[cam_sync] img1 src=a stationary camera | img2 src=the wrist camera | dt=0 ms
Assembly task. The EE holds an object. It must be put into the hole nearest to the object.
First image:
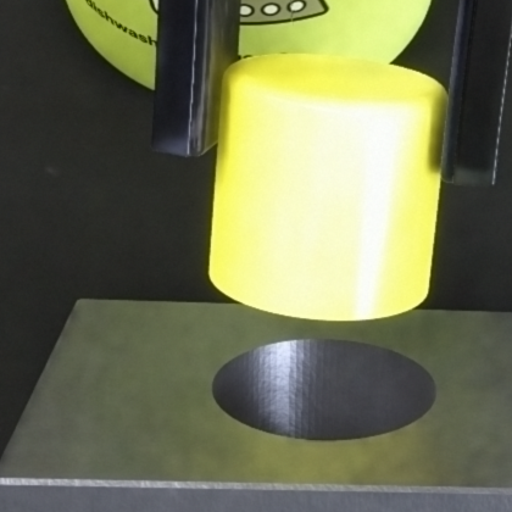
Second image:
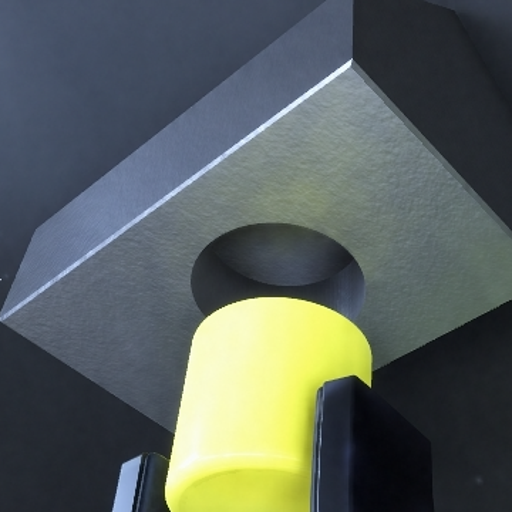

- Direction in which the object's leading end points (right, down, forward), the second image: [0.05, -0.72, 0.69]
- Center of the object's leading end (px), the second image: (281, 355)
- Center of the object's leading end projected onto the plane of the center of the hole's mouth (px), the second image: (287, 290)
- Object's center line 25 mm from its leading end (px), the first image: (335, 106)
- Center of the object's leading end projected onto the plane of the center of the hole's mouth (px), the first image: (316, 381)
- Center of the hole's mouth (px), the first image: (325, 386)

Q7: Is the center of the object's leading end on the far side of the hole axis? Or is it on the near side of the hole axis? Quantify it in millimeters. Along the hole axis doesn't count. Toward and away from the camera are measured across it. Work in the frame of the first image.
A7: Far side, 1.3 mm
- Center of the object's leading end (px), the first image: (319, 279)

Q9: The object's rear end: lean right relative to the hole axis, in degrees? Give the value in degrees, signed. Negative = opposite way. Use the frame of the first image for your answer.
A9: 3

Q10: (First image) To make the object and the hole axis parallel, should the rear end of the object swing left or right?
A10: Left

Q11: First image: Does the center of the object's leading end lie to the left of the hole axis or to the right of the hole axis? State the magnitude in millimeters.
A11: Left, 1.3 mm

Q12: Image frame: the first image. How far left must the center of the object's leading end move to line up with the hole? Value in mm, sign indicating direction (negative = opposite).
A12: -1.3
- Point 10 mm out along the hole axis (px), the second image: (274, 329)

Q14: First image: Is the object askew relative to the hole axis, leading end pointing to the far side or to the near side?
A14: Near side

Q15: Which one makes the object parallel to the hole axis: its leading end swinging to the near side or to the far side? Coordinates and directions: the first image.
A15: Far side
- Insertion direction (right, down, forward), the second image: [0.03, -0.67, 0.74]
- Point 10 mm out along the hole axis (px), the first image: (327, 322)
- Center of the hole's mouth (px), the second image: (278, 289)
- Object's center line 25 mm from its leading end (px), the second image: (268, 487)

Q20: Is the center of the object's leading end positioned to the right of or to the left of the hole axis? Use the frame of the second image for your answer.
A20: Right

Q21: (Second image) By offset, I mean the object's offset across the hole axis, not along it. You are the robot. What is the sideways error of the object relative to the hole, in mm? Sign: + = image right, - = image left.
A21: +1.8 mm
